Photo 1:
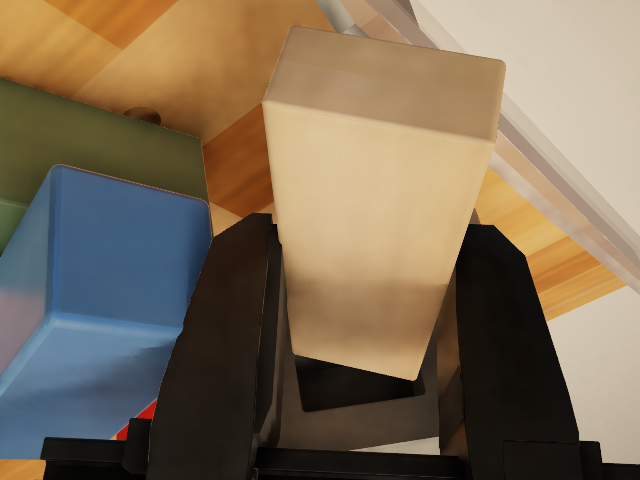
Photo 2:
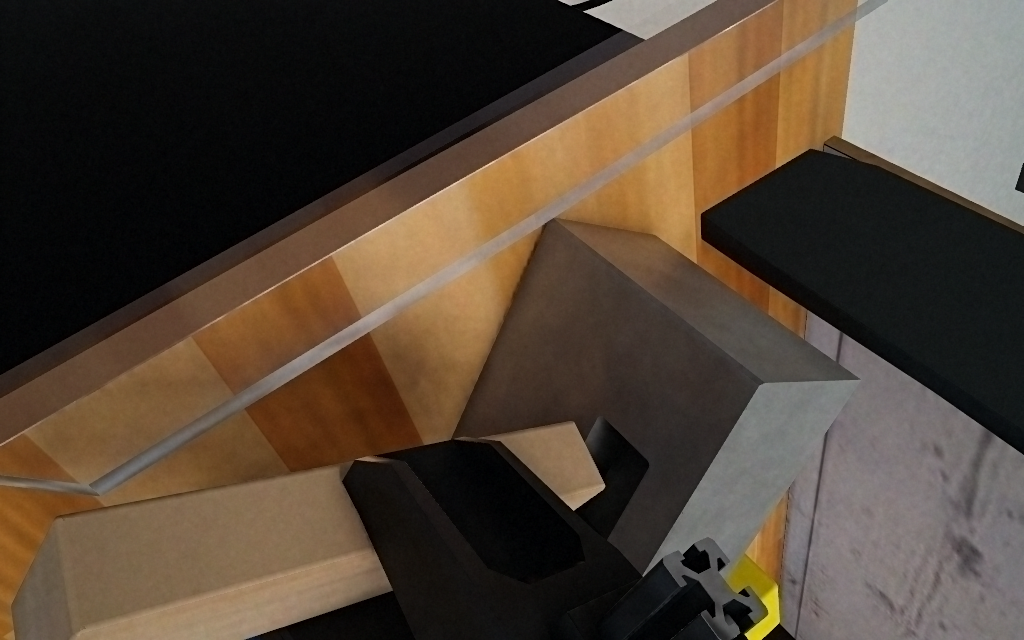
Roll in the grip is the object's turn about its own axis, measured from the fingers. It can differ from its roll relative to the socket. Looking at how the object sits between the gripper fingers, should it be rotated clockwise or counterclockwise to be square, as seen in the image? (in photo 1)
Counterclockwise

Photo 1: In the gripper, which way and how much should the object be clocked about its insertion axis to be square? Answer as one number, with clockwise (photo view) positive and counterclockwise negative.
-11°

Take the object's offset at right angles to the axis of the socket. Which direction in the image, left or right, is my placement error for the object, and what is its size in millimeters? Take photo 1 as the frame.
Left, 1.1 mm

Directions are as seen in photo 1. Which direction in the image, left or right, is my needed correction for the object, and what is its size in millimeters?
Right, 1.1 mm

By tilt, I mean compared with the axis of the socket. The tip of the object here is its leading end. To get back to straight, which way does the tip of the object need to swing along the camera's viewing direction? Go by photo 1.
Toward the camera

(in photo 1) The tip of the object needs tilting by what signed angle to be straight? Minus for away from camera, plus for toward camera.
+2°

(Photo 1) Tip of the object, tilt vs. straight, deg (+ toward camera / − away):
-2°

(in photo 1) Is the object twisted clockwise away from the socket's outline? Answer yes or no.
Yes

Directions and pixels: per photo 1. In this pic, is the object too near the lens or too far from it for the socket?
Too far

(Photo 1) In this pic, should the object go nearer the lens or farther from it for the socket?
Nearer
